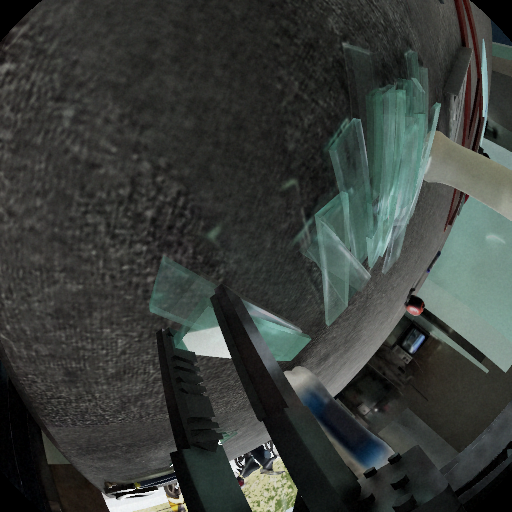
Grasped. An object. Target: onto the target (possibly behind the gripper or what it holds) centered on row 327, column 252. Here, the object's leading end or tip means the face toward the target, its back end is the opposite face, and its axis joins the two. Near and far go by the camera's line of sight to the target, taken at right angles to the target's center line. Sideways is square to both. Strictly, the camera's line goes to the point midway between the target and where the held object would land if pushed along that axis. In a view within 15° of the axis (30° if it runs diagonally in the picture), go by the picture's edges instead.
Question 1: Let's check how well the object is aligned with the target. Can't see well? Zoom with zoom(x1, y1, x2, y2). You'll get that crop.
zoom(90, 150, 370, 430)
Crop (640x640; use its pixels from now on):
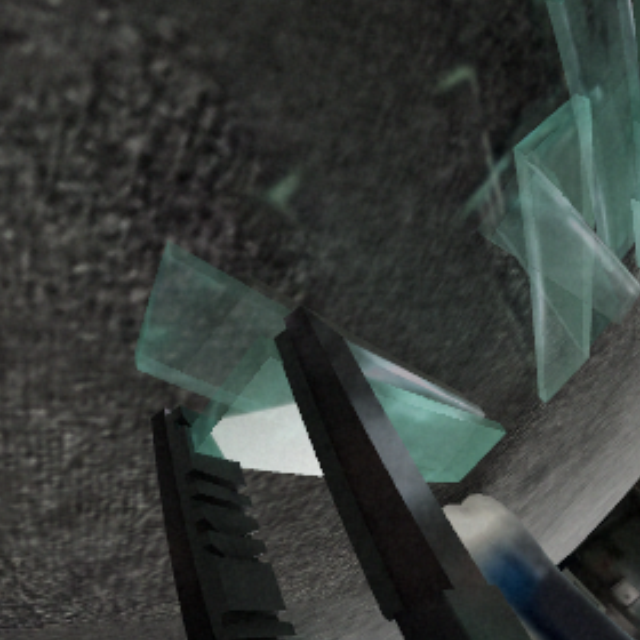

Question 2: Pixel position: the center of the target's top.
(370, 405)

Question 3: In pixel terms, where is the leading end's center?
(396, 435)

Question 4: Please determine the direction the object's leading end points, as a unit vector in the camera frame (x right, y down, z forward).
[-0.58, -0.53, 0.62]

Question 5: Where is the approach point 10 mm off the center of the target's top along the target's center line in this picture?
(393, 432)

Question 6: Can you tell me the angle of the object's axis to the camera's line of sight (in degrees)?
69

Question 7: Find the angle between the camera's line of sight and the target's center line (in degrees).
61

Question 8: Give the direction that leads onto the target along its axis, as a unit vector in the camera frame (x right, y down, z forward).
[-0.56, -0.49, 0.67]

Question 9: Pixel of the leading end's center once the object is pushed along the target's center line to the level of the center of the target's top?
(371, 405)

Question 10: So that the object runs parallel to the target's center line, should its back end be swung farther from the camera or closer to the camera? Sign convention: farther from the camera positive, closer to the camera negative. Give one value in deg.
-4

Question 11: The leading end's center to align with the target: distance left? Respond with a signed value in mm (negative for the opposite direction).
0
